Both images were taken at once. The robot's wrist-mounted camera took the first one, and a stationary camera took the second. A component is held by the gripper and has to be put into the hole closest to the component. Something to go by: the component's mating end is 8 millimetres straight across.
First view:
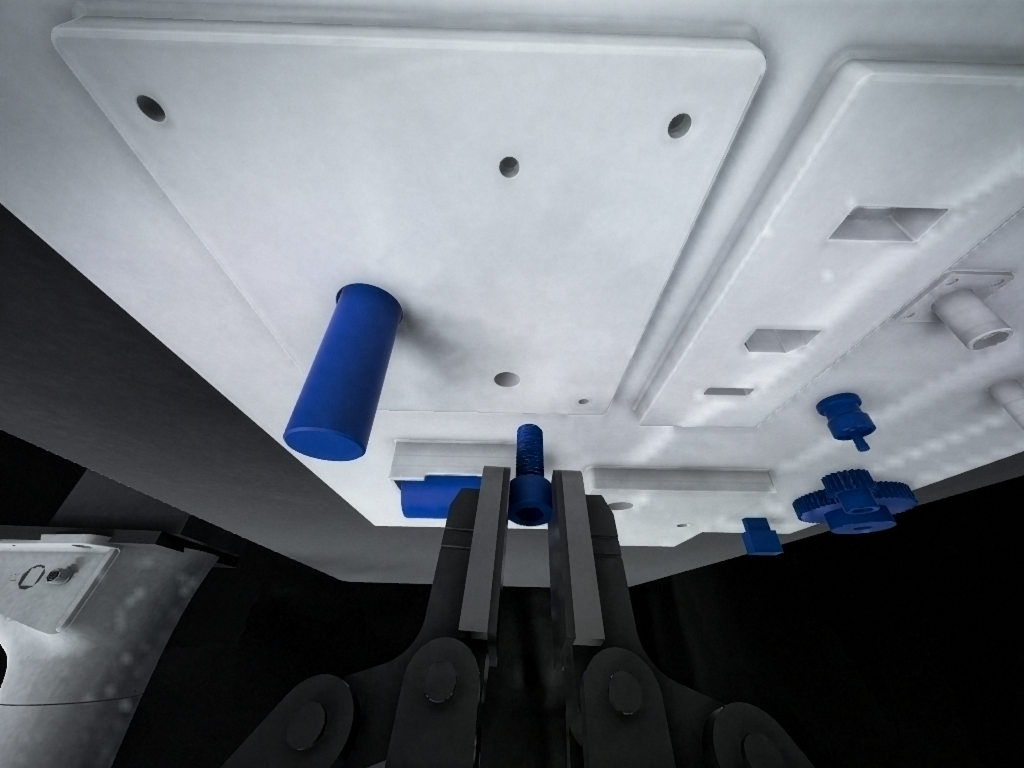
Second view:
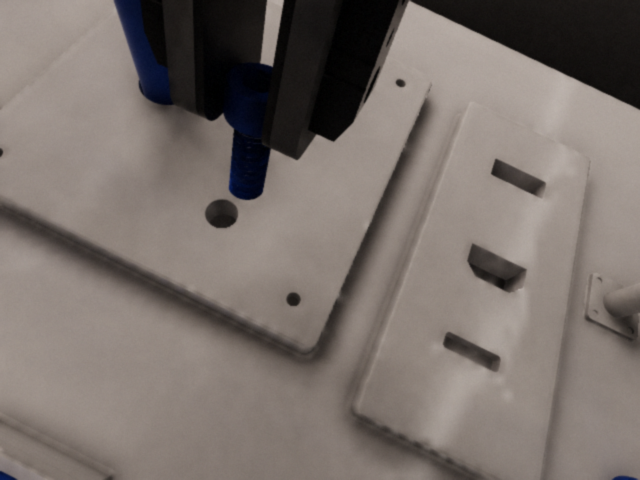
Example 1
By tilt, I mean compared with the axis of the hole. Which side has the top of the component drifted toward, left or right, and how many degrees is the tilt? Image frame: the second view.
Right, 6°
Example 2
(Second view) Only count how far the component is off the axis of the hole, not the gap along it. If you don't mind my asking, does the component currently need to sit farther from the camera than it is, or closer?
farther
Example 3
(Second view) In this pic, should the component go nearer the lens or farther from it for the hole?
Farther
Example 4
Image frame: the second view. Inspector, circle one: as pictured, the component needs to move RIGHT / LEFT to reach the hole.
Left
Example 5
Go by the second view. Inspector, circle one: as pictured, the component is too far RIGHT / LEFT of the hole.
Right
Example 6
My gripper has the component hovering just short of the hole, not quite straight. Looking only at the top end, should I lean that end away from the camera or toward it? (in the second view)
Toward the camera.
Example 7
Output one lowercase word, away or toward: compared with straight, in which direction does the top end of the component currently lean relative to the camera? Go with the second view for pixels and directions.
away
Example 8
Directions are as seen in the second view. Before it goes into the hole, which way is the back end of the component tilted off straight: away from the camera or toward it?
The back end is tilted 13° away from the camera.
